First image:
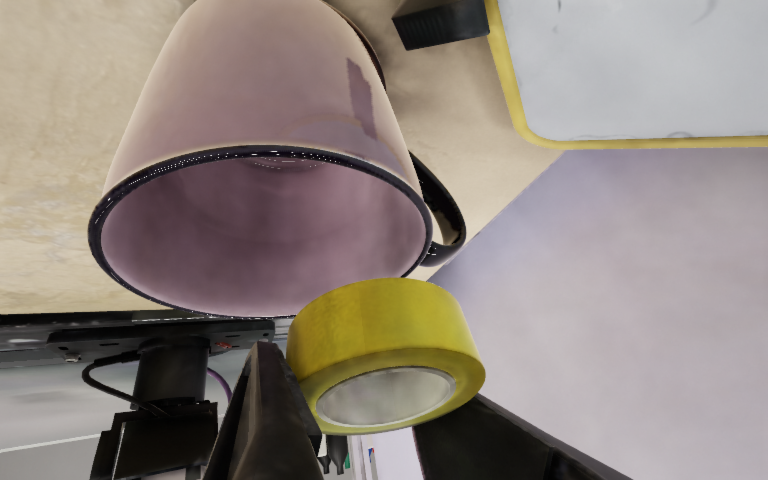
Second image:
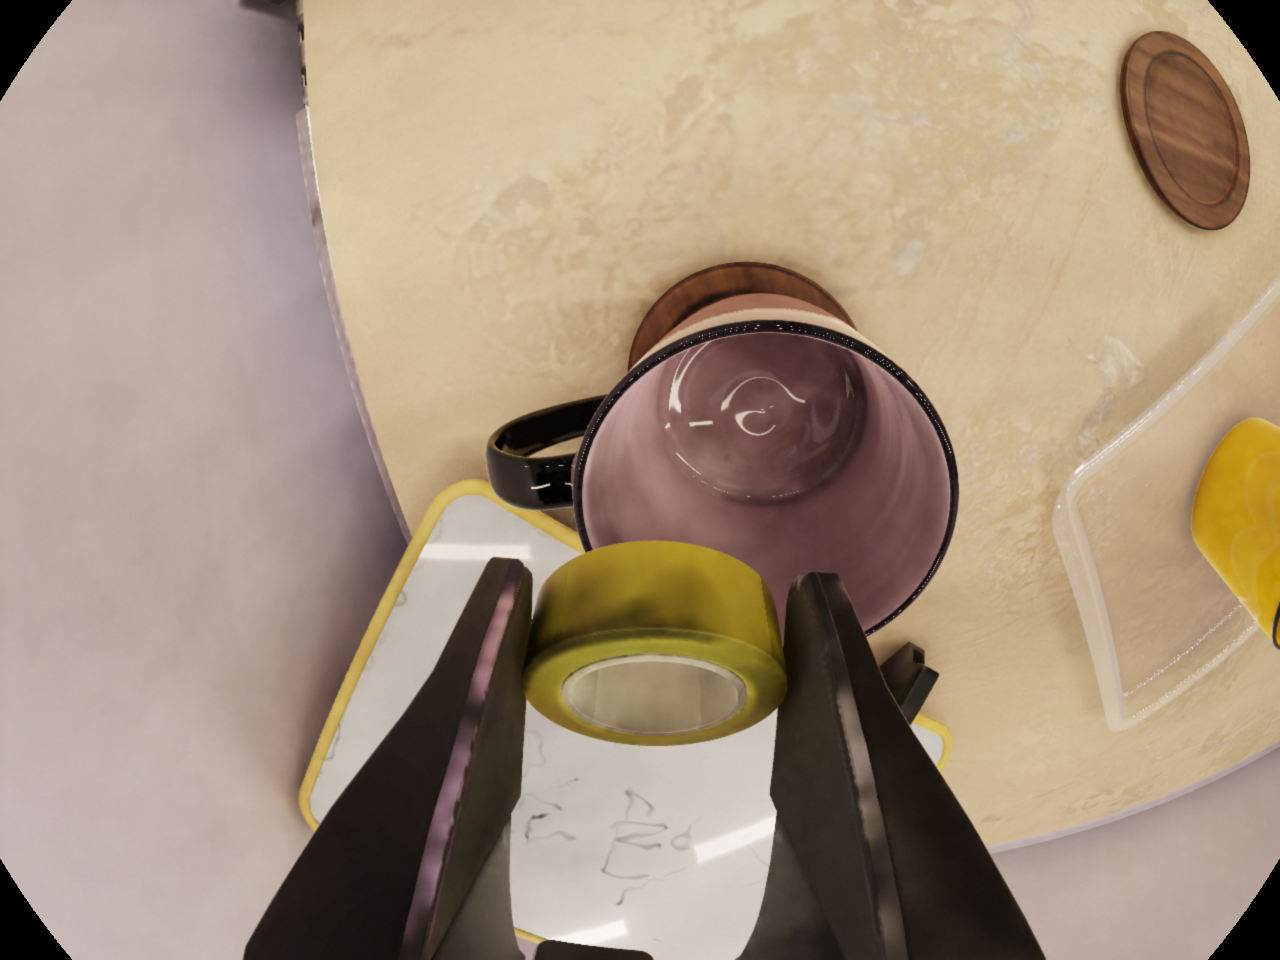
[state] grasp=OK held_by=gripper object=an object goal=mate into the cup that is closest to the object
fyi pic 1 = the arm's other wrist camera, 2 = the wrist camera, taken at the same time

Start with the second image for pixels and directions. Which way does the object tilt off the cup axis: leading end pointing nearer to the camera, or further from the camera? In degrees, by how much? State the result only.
Nearer, 12.2°
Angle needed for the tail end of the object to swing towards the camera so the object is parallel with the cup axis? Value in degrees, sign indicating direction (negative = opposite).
12.2
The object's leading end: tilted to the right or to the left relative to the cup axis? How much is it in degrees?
Left, 9.6°
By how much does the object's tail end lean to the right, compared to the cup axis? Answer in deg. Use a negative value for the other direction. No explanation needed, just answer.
9.6
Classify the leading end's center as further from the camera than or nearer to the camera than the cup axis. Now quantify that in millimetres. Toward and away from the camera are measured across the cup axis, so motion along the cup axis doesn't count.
Further, 10.1 mm
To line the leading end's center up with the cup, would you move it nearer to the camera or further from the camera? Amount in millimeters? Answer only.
Nearer, 10.1 mm
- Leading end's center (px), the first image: (377, 333)
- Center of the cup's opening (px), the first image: (287, 262)
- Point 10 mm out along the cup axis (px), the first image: (288, 293)
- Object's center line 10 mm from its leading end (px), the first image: (382, 369)
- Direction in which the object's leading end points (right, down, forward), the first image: [-0.15, -0.67, 0.72]
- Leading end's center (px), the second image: (655, 621)
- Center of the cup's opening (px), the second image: (767, 523)
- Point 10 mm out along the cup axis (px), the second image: (767, 548)
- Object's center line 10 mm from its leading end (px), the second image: (654, 665)
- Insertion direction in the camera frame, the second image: [0.20, -0.45, 0.87]
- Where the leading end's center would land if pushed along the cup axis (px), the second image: (674, 549)
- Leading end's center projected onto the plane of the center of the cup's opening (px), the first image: (363, 253)
